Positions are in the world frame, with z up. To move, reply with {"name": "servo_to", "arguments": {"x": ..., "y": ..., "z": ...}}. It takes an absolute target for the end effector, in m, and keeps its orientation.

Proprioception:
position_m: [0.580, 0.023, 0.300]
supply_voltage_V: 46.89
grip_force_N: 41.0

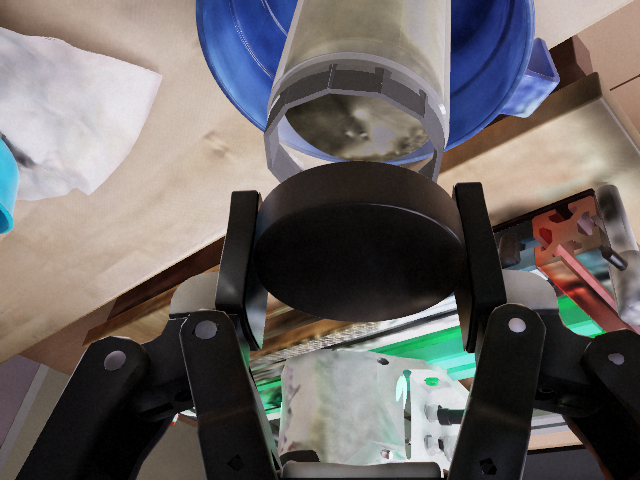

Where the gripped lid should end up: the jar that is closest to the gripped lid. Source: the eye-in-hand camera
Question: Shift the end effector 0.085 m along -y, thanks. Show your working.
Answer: Now at [0.580, 0.023, 0.300]
Move by [0.000, -0.085, 0.000]
x: 0.580 + 0.000 = 0.580
y: 0.023 - 0.085 = -0.062
z: 0.300 + 0.000 = 0.300
Final answer: {"name": "servo_to", "arguments": {"x": 0.580, "y": -0.062, "z": 0.300}}
